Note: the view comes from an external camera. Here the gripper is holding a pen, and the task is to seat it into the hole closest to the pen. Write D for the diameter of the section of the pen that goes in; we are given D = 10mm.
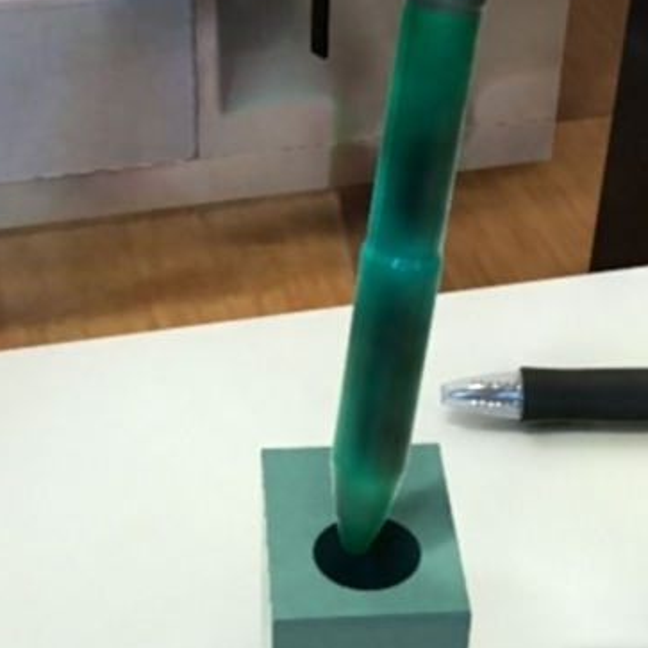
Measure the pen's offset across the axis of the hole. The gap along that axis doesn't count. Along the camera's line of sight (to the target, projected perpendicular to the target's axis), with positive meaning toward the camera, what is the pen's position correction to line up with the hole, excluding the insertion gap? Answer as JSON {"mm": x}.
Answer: {"mm": -0.8}
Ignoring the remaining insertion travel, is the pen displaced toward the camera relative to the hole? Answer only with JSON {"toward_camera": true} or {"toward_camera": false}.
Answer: {"toward_camera": true}
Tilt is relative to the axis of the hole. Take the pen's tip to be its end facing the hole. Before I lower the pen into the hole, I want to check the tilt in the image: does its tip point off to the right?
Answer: No
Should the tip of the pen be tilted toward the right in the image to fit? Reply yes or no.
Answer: yes
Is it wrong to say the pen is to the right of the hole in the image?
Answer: Yes
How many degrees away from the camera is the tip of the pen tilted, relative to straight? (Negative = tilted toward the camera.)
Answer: -13°
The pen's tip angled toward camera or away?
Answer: toward
